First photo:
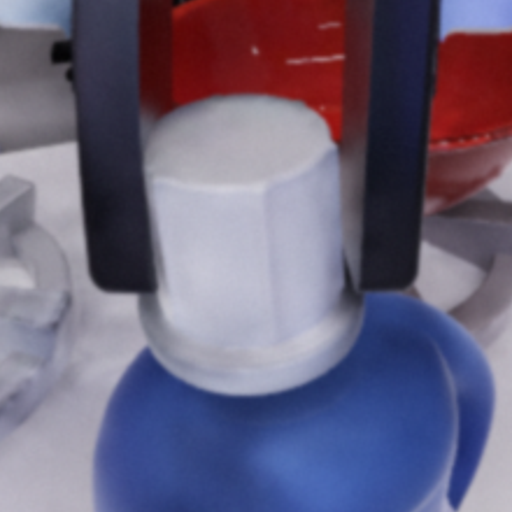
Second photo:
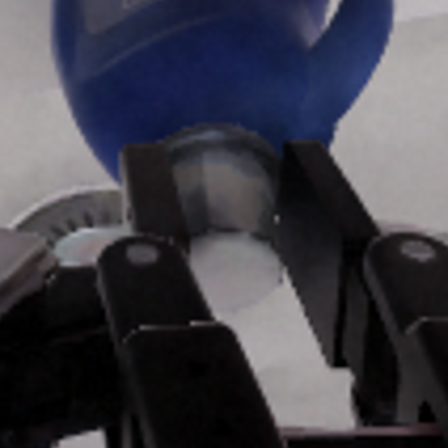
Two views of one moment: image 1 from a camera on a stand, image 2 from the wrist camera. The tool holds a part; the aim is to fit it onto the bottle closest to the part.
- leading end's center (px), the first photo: [253, 312]
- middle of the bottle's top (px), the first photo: [272, 346]
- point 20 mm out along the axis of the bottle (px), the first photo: [264, 211]
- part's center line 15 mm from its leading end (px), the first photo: [241, 208]
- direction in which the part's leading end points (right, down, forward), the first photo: [-0.03, 0.84, 0.54]
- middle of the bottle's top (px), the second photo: [219, 169]
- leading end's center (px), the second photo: [211, 178]
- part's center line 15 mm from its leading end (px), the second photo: [218, 236]
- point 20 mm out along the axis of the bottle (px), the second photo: [232, 245]
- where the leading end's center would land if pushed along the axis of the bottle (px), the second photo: [208, 163]
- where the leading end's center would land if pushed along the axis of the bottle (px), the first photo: [255, 337]
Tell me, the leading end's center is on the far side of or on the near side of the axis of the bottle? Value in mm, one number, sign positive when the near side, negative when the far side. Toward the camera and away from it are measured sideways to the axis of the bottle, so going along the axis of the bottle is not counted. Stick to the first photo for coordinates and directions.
-1.6
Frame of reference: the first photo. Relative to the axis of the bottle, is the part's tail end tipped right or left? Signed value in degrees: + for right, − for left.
-1.5
